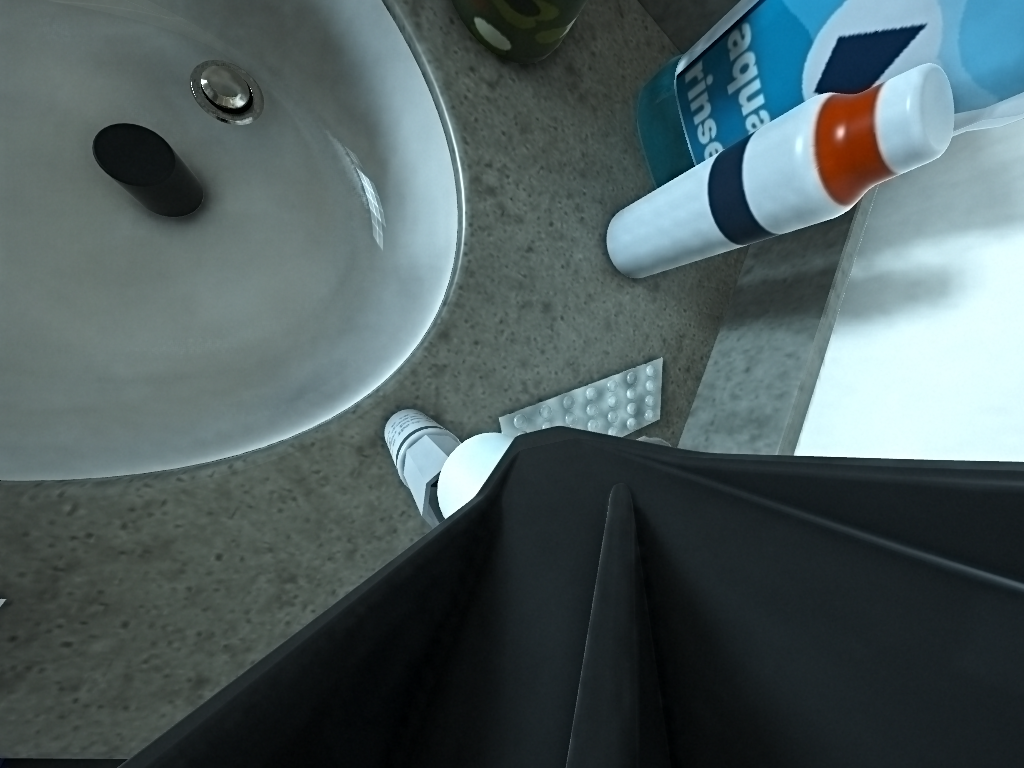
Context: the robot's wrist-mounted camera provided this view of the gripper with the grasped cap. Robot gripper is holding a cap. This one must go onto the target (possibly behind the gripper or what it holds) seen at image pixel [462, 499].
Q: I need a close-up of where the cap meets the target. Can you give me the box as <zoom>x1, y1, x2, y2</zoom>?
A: <zoom>370, 360, 570, 560</zoom>
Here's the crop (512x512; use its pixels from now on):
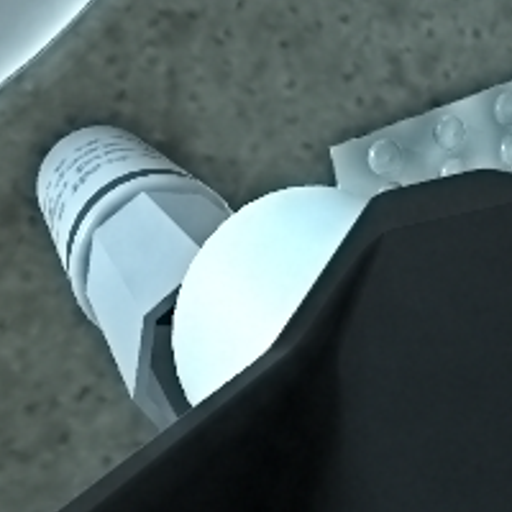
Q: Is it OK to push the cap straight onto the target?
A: No. Swing the cap's rear end 6 degrees left and 3 degrees toward the top of the picture, pivoting on its leading end. Move the cap 0.005 m left and 0.006 m toward the bottom of the picture. Then slide it straight on.
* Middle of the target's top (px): [237, 356]
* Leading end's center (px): [292, 308]
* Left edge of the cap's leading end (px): [168, 331]
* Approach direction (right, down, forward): [-0.40, -0.05, 0.91]
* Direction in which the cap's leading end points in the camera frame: [-0.49, -0.10, 0.86]
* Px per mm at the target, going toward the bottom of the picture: 8.4
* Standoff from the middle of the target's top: 0.004 m
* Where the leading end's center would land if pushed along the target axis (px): [281, 298]
